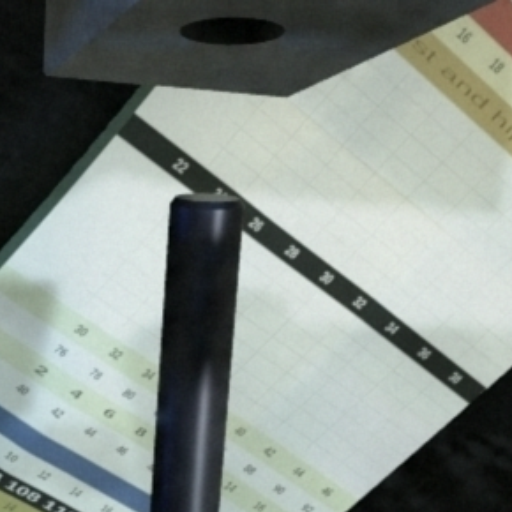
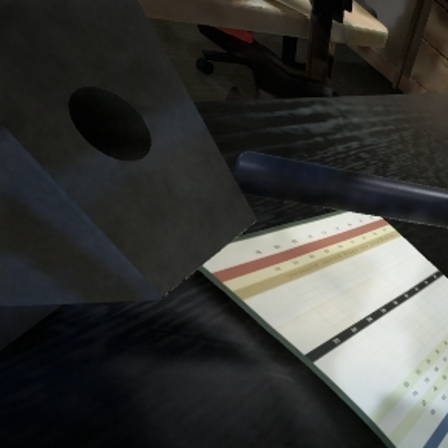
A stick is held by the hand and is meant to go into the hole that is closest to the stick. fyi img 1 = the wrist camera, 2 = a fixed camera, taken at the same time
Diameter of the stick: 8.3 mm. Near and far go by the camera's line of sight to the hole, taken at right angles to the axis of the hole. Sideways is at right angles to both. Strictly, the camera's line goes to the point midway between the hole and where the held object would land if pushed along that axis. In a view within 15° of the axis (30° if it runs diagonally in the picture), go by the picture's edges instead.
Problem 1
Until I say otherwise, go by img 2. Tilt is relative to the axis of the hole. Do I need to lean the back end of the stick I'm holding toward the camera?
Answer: Yes.
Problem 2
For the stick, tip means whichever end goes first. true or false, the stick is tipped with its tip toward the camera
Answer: true
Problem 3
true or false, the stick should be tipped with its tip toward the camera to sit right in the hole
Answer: false
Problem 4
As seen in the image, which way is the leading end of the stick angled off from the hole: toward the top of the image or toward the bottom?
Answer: top
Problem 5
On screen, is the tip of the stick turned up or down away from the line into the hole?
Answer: up
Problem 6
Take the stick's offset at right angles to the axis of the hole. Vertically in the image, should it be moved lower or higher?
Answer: Higher
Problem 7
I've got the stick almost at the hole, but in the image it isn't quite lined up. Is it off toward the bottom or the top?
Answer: bottom
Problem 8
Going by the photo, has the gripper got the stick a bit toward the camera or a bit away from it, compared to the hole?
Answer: A bit away from the camera, 3.6 mm.
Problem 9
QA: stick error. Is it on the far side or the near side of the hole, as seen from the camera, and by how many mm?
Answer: Far side, 3.6 mm
